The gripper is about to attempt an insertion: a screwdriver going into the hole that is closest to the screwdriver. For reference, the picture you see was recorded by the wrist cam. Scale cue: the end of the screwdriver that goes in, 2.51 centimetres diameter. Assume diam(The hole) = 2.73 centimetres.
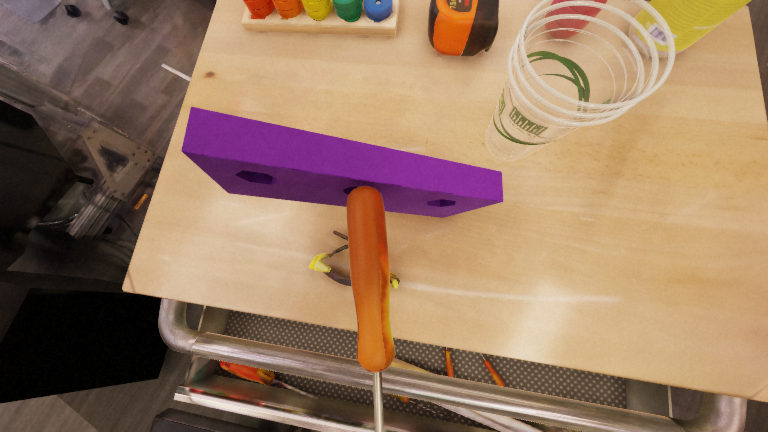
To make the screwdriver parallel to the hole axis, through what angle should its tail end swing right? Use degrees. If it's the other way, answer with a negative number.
-6.3

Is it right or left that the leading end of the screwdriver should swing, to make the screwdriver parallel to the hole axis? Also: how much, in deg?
right, 6.3°

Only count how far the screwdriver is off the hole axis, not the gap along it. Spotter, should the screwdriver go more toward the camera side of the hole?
No
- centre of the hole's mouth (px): (361, 192)
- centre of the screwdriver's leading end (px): (364, 187)
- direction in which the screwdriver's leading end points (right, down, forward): [-0.07, -0.98, 0.21]
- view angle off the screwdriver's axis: 70.7°
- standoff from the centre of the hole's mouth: 1.9 mm
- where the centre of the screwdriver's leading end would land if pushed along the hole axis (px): (364, 184)
